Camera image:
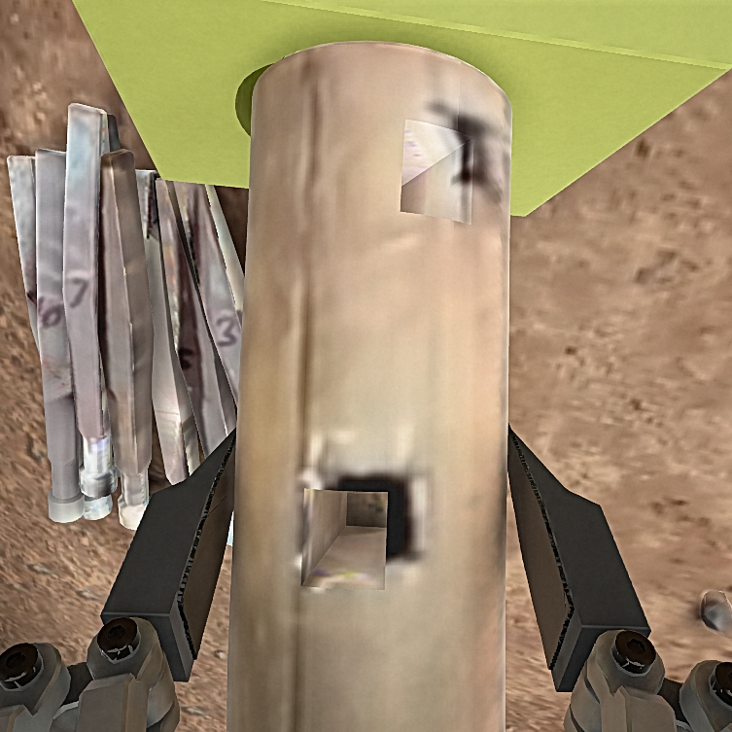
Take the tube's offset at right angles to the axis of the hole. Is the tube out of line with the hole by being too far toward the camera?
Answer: Yes
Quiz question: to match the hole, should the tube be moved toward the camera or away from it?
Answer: Away from it
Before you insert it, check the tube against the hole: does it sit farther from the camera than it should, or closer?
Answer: Closer
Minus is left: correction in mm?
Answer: -6.8 mm
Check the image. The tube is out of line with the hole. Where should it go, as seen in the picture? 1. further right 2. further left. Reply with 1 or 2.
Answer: 2
